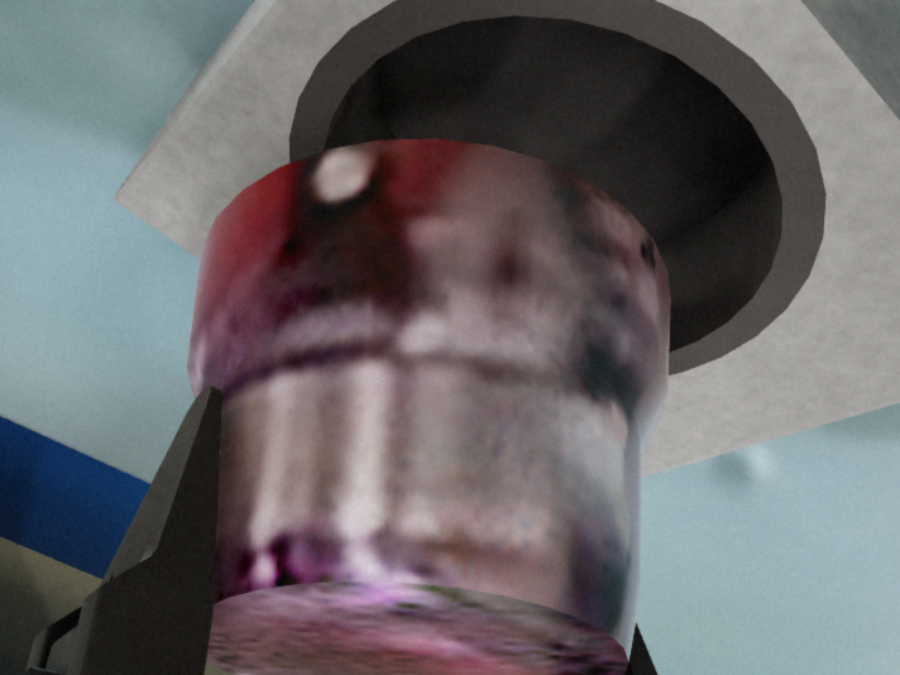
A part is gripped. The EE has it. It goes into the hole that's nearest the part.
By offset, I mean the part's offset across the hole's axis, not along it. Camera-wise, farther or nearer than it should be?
Farther
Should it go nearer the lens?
Yes
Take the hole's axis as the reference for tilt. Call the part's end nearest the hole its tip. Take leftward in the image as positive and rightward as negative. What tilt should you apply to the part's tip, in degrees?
-12°
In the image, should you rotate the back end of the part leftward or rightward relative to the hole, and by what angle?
Leftward, 12°
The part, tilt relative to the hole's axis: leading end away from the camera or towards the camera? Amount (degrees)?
Towards, 1°
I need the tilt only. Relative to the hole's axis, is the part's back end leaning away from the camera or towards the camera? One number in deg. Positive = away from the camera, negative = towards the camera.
1
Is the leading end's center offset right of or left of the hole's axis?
Left
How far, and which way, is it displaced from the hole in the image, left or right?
14 mm left
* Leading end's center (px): (431, 315)
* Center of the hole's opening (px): (538, 223)
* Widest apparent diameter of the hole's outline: 465 px
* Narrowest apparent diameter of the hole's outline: 341 px
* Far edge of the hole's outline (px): (492, 352)
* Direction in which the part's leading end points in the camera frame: [0.06, -0.83, 0.56]
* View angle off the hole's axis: 45°
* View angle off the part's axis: 53°
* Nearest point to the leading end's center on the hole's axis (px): (513, 316)
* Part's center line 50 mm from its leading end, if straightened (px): (344, 569)
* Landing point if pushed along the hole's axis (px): (462, 225)
